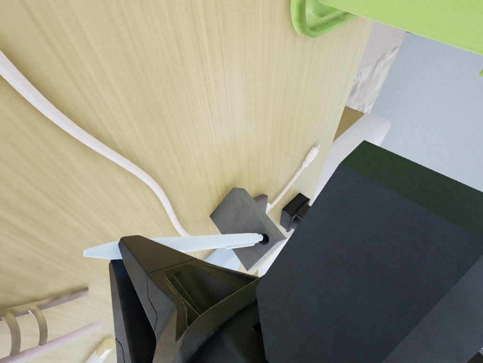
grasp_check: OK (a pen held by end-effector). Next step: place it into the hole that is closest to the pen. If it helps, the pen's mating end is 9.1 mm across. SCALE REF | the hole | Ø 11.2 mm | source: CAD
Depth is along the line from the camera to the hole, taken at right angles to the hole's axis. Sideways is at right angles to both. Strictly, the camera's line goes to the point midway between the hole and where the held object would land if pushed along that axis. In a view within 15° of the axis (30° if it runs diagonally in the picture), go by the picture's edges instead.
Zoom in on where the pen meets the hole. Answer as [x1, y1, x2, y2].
[210, 190, 310, 290]
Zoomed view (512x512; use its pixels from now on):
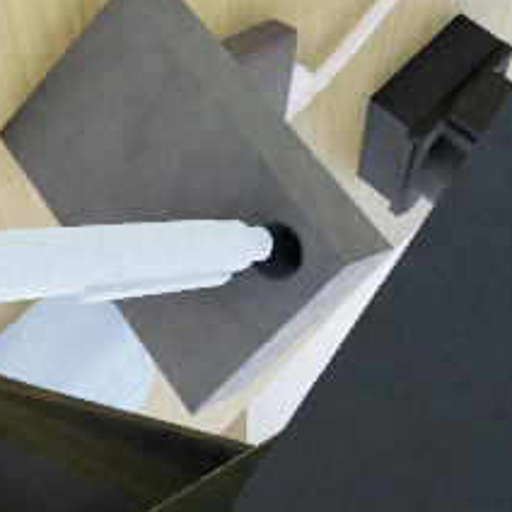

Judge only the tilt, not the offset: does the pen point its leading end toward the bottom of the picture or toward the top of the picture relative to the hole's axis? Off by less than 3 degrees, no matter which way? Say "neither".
down

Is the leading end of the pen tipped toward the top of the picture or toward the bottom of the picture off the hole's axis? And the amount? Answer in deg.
down, 6 degrees

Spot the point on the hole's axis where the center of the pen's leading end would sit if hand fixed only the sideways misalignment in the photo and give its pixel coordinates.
(272, 252)

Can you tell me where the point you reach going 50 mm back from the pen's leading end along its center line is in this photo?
(86, 258)

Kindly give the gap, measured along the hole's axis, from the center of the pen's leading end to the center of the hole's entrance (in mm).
1.5 mm

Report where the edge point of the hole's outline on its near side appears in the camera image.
(300, 243)

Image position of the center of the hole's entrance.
(275, 251)

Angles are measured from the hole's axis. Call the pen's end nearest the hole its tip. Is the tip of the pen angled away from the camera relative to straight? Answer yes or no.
no

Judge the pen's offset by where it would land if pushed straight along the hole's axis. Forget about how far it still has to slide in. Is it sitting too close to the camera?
No

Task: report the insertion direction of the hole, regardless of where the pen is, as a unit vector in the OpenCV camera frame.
[0.54, 0.08, 0.84]

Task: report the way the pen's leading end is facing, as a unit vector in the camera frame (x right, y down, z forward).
[0.61, 0.15, 0.78]
